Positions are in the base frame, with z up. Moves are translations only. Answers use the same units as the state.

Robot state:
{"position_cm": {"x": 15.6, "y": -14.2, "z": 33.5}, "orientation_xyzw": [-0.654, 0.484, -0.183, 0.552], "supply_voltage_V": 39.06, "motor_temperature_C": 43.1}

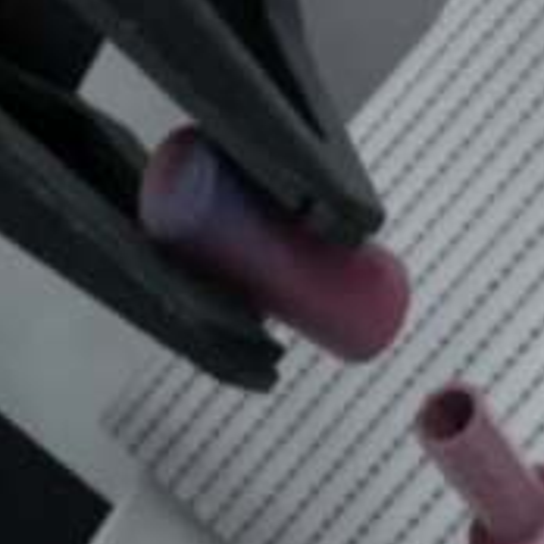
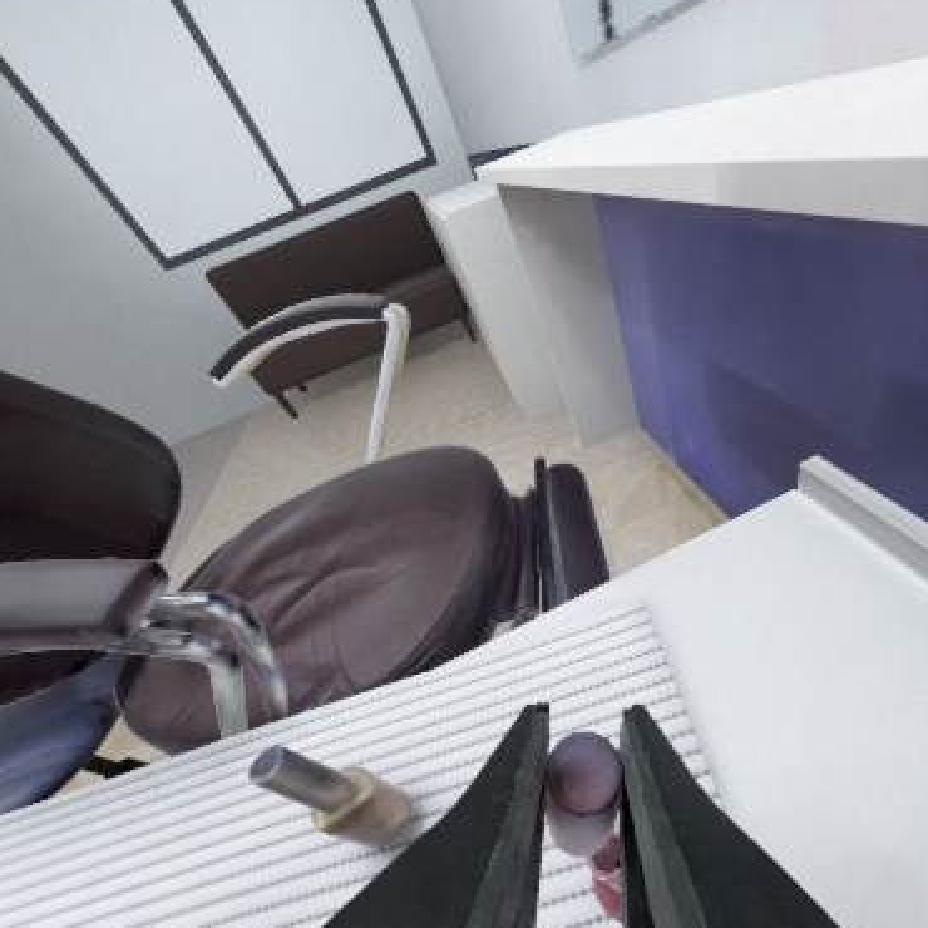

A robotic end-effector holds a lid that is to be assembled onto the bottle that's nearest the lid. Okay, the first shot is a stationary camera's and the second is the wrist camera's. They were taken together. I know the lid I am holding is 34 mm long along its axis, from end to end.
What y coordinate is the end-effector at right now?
-14.2 cm
